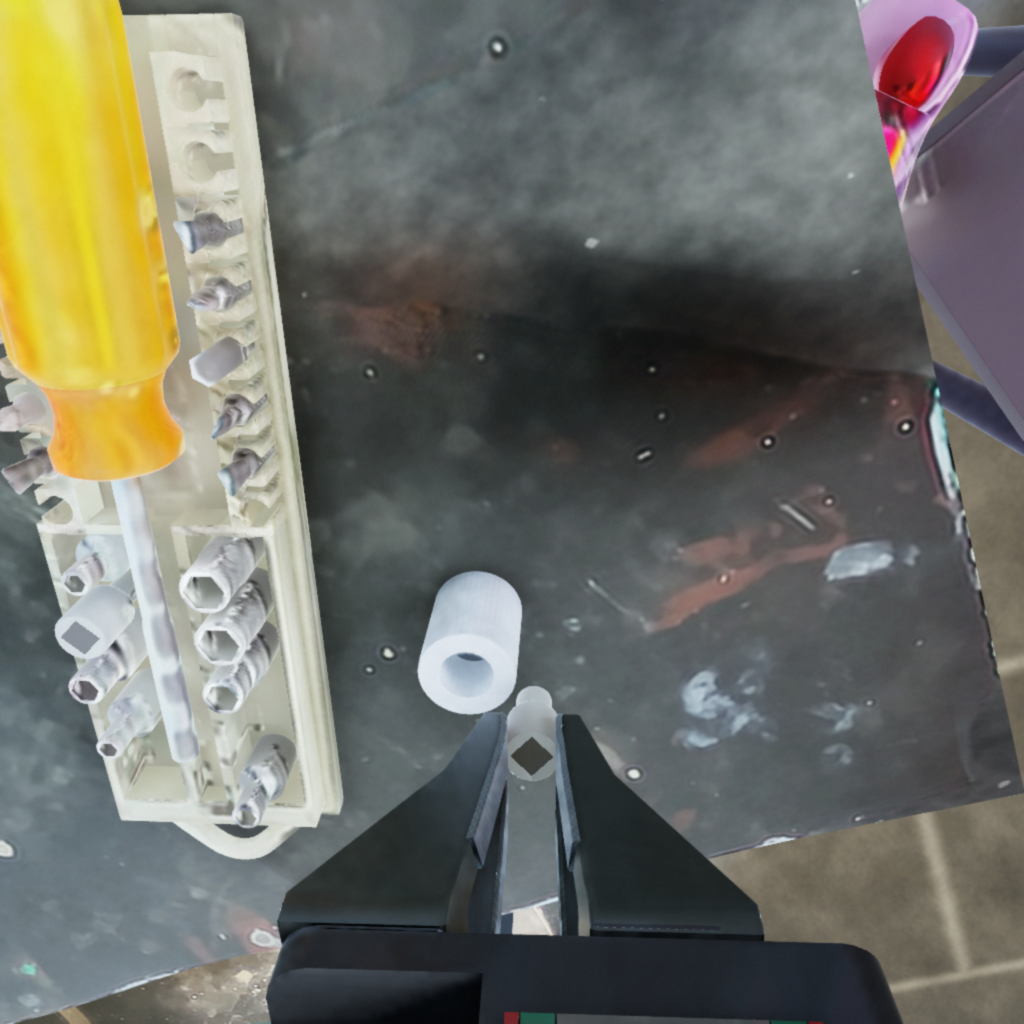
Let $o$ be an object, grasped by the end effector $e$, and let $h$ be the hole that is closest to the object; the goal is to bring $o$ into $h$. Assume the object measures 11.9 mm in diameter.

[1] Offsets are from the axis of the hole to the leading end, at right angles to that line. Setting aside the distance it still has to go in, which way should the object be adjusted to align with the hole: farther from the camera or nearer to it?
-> Nearer
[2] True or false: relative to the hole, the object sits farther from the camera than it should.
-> True
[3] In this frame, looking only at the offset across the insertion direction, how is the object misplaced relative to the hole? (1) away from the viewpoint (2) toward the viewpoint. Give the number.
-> 1
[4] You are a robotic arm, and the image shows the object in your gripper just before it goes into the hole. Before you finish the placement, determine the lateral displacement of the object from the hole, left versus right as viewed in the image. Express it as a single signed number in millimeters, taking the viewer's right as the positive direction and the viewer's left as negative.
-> +16.7 mm
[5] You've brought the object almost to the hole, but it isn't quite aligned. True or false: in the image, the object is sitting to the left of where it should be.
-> False
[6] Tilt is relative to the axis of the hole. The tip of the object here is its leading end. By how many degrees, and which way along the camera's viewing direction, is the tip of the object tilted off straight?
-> 12° away from the camera
